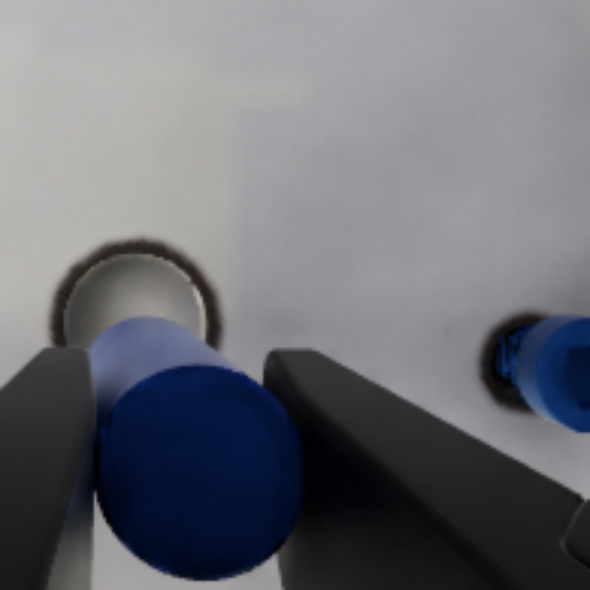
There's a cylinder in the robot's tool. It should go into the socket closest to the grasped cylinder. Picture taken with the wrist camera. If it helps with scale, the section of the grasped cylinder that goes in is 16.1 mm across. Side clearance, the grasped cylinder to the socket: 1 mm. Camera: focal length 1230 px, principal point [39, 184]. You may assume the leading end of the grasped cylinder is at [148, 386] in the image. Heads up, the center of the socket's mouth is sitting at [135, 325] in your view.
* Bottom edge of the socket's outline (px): [135, 398]
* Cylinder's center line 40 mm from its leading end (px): [188, 451]
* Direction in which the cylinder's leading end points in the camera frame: [0.01, 0.04, 1.00]
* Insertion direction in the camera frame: [0.02, 0.03, 1.00]
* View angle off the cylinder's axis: 9 degrees
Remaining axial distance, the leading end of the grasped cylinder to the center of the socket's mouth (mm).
Unclear when looking along the axis: probably 9 to 26 mm. A look from the side would settle it.
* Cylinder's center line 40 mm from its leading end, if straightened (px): [183, 455]
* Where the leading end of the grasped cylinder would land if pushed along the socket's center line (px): [140, 369]
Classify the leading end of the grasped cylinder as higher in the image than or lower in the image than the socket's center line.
Lower
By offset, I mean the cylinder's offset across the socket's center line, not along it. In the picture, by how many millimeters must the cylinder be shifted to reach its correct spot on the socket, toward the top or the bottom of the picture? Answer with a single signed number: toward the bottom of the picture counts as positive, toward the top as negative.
-6 mm
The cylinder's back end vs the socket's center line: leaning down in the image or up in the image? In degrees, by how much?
0 degrees
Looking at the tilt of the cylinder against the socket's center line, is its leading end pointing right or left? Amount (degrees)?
Left, 1 degree
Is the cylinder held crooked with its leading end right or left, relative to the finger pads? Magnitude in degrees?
Right, 1 degree
